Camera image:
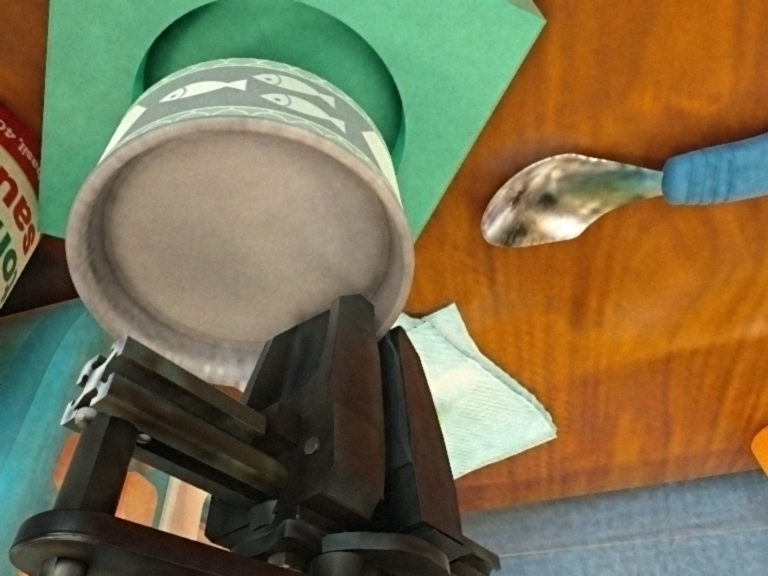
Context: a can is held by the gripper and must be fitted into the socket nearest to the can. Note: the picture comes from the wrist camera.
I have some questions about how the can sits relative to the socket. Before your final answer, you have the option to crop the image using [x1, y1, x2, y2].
[60, 0, 530, 470]
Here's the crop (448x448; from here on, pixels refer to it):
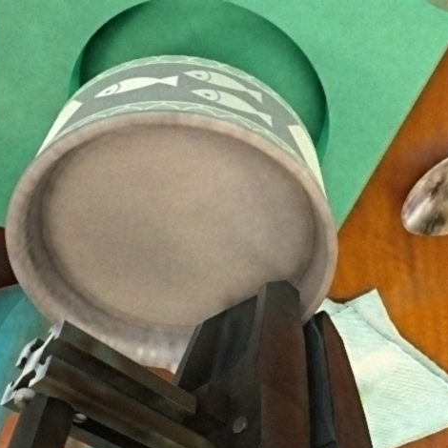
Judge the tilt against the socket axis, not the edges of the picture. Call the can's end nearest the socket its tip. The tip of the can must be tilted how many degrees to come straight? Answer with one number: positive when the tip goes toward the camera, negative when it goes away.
+3.6°
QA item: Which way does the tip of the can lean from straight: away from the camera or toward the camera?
The tip leans 3.6° away from the camera.
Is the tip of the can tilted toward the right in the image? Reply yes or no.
no
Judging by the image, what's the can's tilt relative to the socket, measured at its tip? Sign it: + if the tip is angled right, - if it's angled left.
-1.6°
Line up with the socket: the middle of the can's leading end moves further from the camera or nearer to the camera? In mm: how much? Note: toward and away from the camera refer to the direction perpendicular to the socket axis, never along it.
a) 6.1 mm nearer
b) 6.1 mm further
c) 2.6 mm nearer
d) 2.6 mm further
a
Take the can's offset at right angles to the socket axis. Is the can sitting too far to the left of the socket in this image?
Yes
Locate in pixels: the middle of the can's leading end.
[188, 188]
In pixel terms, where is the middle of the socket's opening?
[202, 131]
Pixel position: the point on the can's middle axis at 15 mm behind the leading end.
[184, 223]
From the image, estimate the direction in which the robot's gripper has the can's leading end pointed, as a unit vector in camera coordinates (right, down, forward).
[-0.10, -0.65, 0.76]
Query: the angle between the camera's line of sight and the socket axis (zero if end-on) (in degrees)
30.0
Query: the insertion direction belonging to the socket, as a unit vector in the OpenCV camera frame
[-0.06, -0.69, 0.72]
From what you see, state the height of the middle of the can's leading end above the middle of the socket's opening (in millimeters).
18.0
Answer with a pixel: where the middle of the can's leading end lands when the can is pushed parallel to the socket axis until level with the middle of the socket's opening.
[195, 149]
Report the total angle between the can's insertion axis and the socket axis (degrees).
3.9
